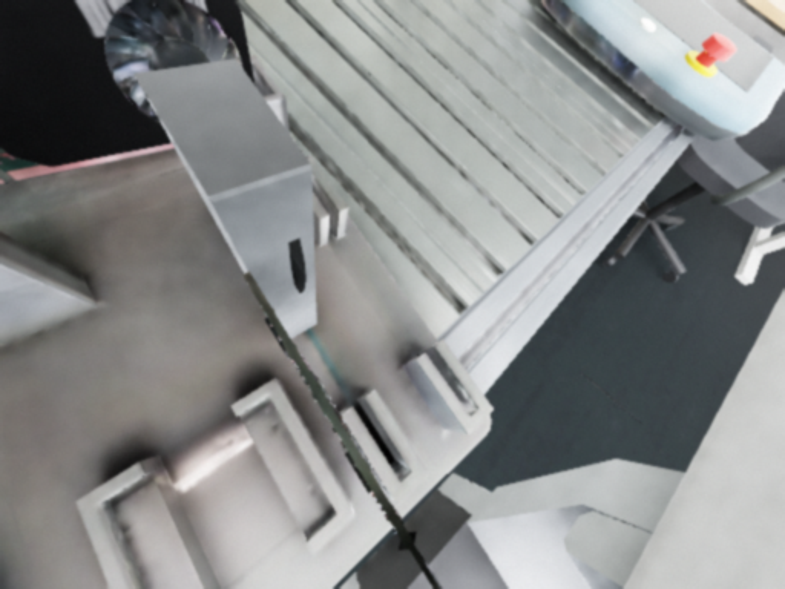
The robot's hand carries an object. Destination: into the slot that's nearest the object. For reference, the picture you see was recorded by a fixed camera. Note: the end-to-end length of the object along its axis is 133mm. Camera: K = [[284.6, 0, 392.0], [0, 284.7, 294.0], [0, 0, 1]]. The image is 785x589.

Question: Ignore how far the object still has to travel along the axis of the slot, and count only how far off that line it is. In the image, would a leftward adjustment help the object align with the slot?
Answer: No
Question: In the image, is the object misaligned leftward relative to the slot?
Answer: Yes
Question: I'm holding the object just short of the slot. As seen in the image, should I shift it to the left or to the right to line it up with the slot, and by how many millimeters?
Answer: To the right, 12.1 mm
